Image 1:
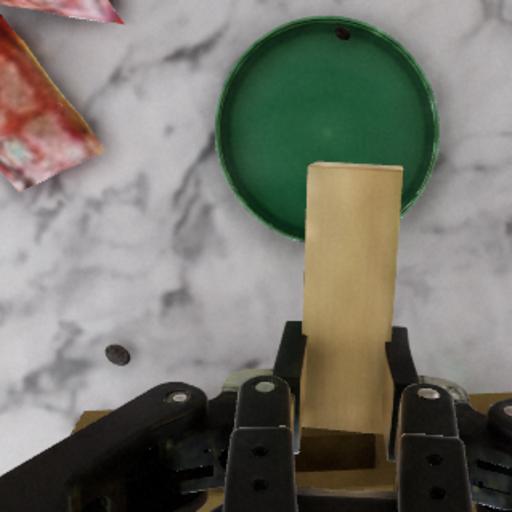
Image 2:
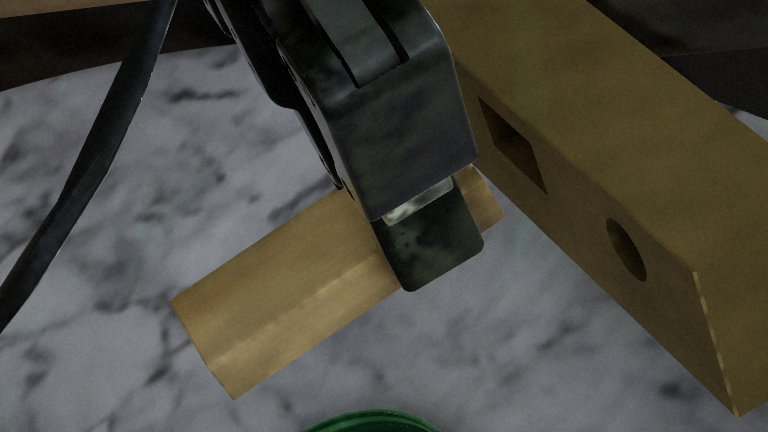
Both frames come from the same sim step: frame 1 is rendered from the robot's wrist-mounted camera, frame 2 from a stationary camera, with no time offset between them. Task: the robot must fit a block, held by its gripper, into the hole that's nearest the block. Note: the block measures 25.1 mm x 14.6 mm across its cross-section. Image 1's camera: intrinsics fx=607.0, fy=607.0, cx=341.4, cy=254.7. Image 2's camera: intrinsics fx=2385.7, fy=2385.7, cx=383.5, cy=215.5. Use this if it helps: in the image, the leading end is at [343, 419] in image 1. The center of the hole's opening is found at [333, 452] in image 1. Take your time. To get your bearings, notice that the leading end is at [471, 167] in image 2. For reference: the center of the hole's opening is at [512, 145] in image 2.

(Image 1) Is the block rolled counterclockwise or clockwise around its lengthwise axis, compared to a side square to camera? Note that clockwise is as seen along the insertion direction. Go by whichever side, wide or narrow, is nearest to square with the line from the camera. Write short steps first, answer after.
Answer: Across its leading end, its midline runs from [302, 415] to [385, 423]
Square to the camera, that would run from [302, 416] to [385, 421]
So it's rolled about 4° clockwise
So: clockwise
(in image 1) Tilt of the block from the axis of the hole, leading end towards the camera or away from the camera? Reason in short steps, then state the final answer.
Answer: If it were straight, the block would be seen about 53° from end-on
It's seen about 62° from end-on
Its tail end leans 62 - 53 = 9° away from the camera, so its leading end points towards the camera
So: towards
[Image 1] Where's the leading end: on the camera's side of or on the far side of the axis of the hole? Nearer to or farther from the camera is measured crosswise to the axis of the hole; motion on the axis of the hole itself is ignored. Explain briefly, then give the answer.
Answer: Image 1: leading end at [343, 419], hole at [333, 452]
Image 2: leading end at [471, 167], hole at [512, 145]
Let g be the gap along the axis, d the offset away from image 1's camera, and s the offset to the right in image 1
s ≈ 3.4 mm
In image 1 it looks 9.3 mm out along the axis: 0.77 g + 0.64 d - 0.01 s = 9.3
In image 2 it looks -0.1 mm across the axis (down is positive): 0.79 d - 0.61 s = -0.1
Solving: g = 10.0 mm, d = 2.5 mm
So: far side
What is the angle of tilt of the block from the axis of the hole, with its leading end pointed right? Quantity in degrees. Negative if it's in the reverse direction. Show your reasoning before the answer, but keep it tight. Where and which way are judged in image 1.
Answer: Leading end at [343, 419]
50 mm back along its center line: [352, 257]
If it were straight, that would be at [338, 266]
The difference has a component of 15.1 px right
At about 3.63 px/mm, that's 15.1 / 3.63 = 4.2 mm
Its tail end leans asin(4.2 / 50) = 5° that way, so its leading end points left
So: -5
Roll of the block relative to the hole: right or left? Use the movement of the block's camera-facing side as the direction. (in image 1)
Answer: left
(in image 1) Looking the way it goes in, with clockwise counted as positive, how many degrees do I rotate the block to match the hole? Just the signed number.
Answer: -8
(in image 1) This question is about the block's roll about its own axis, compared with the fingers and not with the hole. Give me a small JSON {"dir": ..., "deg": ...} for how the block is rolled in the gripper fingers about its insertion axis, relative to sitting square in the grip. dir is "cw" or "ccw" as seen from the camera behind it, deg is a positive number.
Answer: {"dir": "cw", "deg": 6}
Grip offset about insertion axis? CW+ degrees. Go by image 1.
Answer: +6°
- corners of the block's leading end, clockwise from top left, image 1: [306, 404], [386, 411], [384, 435], [298, 427]
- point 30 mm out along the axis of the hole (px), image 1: [329, 367]
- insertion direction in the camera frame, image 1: [0.03, 0.93, 0.38]
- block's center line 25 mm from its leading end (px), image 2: [382, 228]
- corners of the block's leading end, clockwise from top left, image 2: [436, 118], [484, 179], [506, 217], [459, 156]
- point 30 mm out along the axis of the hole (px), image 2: [401, 208]
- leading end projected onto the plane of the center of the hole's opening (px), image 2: [508, 146]
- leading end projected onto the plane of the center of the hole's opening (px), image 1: [344, 446]
